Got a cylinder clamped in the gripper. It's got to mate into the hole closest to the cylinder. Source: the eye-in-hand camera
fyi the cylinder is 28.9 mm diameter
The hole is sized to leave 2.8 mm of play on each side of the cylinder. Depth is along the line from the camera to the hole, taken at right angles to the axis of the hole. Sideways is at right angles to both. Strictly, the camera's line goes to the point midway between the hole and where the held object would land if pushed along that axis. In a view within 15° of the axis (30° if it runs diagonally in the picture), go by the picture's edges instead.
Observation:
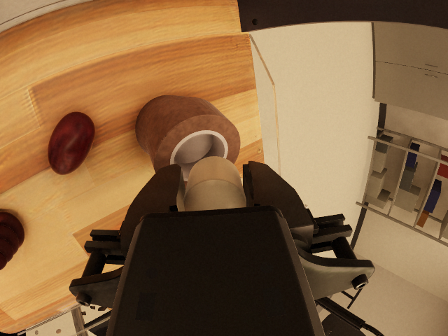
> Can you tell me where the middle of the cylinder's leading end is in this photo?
x=214, y=179
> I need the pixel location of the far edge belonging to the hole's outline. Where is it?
x=210, y=173
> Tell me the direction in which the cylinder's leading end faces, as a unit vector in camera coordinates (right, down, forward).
[-0.05, -0.38, 0.93]
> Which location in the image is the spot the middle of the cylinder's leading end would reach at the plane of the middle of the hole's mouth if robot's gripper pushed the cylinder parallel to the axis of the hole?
x=200, y=158
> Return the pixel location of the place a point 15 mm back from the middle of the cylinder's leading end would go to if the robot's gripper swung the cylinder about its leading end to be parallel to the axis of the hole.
x=226, y=198
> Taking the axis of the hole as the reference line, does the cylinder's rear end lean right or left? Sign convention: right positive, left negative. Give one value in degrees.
-13
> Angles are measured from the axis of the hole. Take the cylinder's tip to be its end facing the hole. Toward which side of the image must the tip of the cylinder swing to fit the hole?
Left
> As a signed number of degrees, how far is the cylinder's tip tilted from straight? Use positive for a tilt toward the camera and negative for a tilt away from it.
-28°
